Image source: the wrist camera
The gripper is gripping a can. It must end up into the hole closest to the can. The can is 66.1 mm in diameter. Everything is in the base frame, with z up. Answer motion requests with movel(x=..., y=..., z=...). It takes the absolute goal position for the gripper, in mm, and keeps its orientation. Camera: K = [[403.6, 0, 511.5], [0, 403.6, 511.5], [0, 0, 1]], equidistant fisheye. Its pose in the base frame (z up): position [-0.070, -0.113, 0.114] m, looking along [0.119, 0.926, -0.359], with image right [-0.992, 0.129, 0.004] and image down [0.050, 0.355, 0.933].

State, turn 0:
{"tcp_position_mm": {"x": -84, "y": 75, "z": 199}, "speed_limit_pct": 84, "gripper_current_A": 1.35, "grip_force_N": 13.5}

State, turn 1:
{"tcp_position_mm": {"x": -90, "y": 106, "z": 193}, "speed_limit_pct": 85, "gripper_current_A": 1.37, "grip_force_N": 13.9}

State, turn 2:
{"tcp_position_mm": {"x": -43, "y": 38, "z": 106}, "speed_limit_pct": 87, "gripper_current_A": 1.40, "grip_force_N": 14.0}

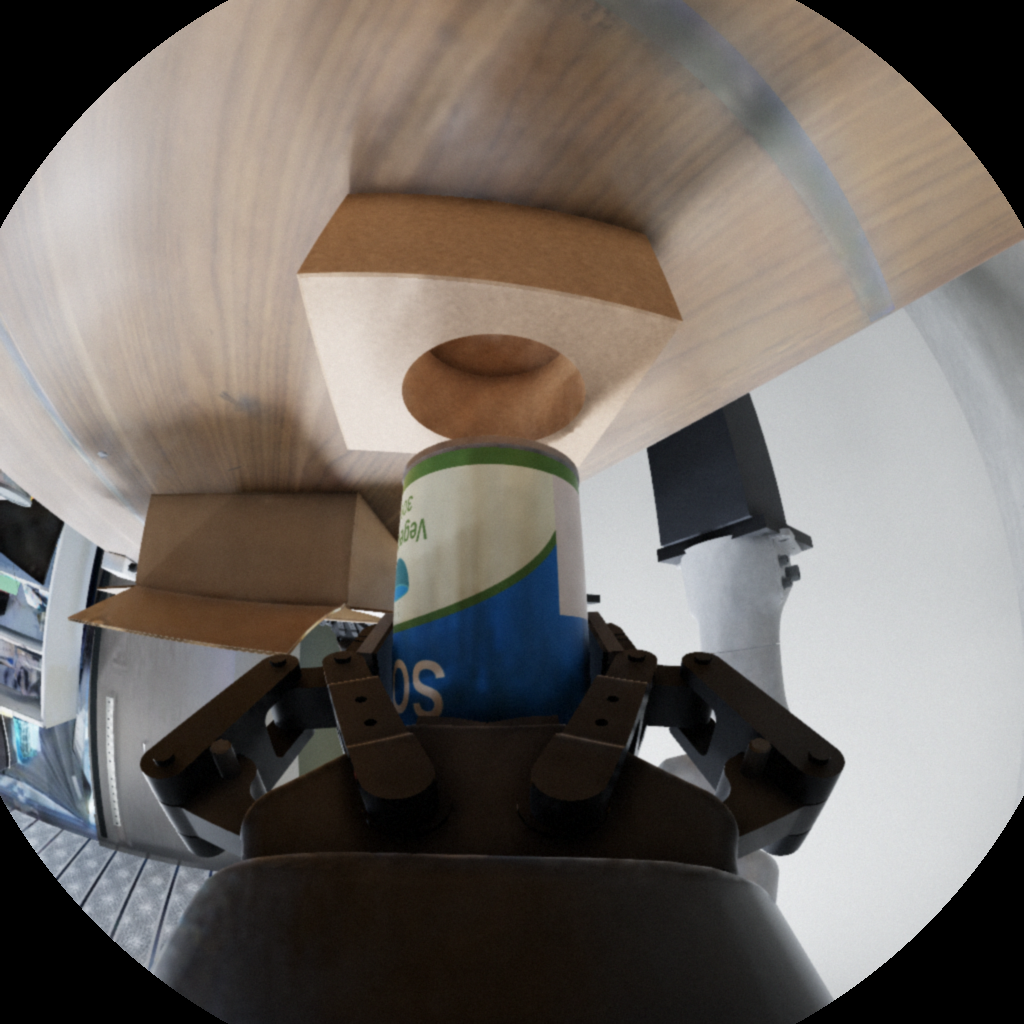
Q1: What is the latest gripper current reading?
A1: 1.40 A
